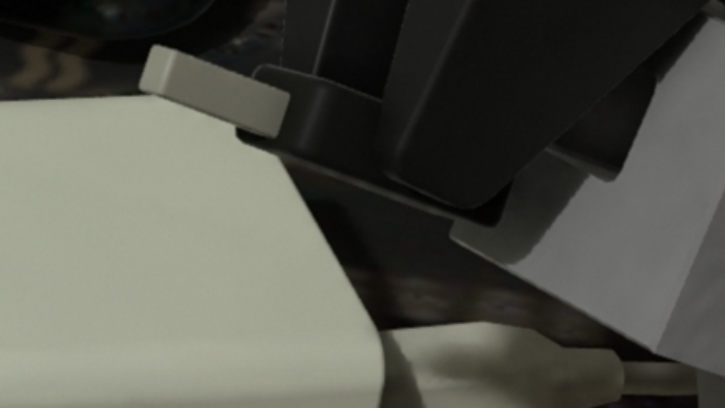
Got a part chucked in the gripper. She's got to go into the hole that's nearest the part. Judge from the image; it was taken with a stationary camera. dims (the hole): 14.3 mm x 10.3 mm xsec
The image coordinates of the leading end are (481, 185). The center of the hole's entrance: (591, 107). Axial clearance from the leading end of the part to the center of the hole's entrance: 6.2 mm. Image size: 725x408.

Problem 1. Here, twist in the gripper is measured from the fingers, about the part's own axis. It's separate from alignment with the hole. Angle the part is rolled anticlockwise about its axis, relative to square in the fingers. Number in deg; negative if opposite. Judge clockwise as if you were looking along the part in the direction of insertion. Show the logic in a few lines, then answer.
Across its leading end, its midline runs from (468, 224) to (494, 147)
Square in the fingers, that would run from (467, 223) to (494, 147)
So it's rolled about 2° anticlockwise
Answer: +2
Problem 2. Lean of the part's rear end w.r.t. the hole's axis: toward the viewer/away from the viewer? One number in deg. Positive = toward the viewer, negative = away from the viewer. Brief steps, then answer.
If it were straight, the part would be seen about 51° from end-on
It's seen about 51° from end-on
Its rear end leans 51 - 51 = 0°
Answer: 0
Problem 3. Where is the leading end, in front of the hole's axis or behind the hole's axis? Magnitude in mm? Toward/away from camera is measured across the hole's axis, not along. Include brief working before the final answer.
Leading end at (481, 185), hole at (591, 107)
Gap along the axis ≈ 6.2 mm
Pushed straight in, it lands at (533, 204)
Its miss has a component of 21.9 px away from the viewer
Scale that way ≈ 7.27 px/mm
Offset = 21.9 / 7.27 = 3.0 mm
Answer: 3.0 mm behind
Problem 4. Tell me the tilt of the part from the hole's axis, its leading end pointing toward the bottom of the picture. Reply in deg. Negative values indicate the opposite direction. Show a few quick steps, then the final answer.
Leading end at (481, 185)
30 mm back along its center line: (219, 87)
If it were straight, that would be at (216, 92)
The difference has a component of 6.5 px toward the top of the picture
At about 12.0 px/mm, that's 6.5 / 12.0 = 0.5 mm
Its rear end leans asin(0.5 / 30) = 1° that way, so its leading end points toward the bottom of the picture
Answer: +1
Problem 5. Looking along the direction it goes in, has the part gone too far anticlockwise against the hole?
Yes
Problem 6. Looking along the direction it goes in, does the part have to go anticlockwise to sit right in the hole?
No
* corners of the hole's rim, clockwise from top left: (568, 29), (661, 77), (614, 187), (522, 137)
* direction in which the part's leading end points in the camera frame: [0.69, 0.30, 0.66]
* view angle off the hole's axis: 51°
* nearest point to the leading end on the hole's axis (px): (539, 88)
